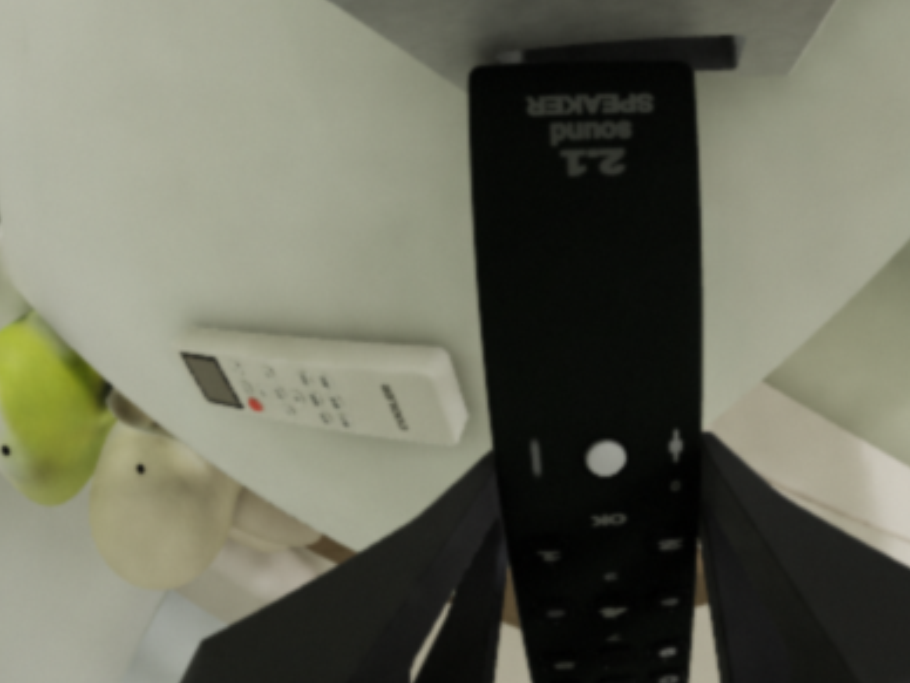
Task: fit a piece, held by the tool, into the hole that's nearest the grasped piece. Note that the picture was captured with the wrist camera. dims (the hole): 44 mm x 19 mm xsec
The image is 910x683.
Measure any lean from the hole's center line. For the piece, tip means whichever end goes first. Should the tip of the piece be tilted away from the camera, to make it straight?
Yes
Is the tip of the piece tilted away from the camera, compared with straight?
No
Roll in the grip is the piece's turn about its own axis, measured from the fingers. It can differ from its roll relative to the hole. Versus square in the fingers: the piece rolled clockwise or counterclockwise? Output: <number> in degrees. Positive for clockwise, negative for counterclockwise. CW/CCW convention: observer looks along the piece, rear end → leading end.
6
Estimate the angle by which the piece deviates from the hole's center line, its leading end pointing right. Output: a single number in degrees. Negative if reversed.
0
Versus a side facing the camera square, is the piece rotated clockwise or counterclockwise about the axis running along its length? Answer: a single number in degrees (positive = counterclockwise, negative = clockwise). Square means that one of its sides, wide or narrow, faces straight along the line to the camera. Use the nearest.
-4
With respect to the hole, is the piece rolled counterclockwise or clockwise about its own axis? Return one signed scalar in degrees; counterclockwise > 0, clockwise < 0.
-14
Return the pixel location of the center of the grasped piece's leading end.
[580, 68]
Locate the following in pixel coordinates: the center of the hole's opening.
[623, 59]
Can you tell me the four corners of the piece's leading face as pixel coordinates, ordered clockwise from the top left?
[467, 63], [694, 58], [675, 76], [478, 82]
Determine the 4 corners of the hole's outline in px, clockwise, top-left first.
[492, 53], [747, 34], [736, 69], [522, 83]
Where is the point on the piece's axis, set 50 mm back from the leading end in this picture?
[591, 336]
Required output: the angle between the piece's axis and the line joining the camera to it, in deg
76°
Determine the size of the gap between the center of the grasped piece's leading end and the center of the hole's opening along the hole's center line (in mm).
1.5 mm
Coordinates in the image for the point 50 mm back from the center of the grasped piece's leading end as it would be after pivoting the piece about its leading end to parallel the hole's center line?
[589, 341]
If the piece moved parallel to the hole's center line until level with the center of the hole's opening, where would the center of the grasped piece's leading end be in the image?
[579, 60]
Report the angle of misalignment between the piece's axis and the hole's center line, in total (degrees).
5°
